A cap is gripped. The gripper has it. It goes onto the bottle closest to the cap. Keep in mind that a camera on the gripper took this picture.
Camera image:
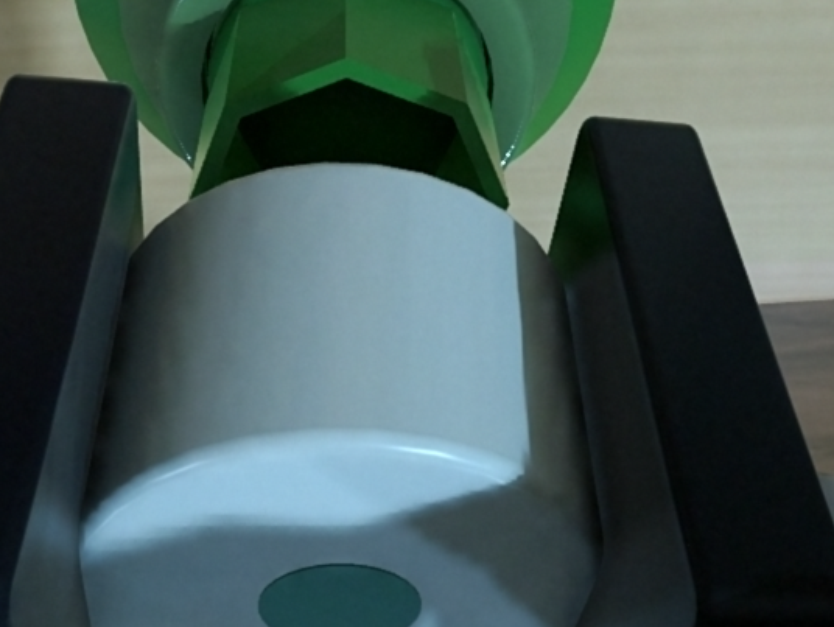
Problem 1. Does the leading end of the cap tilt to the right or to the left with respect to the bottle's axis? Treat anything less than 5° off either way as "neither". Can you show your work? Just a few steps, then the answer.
Leading end at (344, 329)
20 mm back along its center line: (340, 596)
If it were straight, that would be at (344, 562)
The difference has a component of 4.7 px to the left
At about 18.39 px/mm, that's 4.7 / 18.39 = 0.3 mm
Its back end leans asin(0.3 / 20) = 1° that way, so its leading end points to the right
Final answer: neither

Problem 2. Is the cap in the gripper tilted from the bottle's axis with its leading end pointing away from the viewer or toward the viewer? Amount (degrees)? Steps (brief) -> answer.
Leading end at (344, 329)
20 mm back along its center line: (340, 596)
If it were straight, that would be at (344, 562)
The difference has a component of 38.5 px away from the viewer
At about 11.9 px/mm, that's 38.5 / 11.9 = 3.2 mm
Its back end leans asin(3.2 / 20) = 9° that way, so its leading end points toward the viewer
Final answer: Toward, 9°

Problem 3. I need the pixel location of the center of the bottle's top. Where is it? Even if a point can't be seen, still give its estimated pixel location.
(349, 206)

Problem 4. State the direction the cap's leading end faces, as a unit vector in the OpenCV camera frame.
[-0.05, -0.74, 0.67]

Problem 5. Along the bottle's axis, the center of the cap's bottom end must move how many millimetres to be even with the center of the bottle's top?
15.2 mm

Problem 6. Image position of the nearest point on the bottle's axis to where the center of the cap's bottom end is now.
(350, 329)

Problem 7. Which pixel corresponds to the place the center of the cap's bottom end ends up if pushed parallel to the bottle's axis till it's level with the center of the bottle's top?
(345, 205)

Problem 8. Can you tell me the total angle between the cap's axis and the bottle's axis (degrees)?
9°
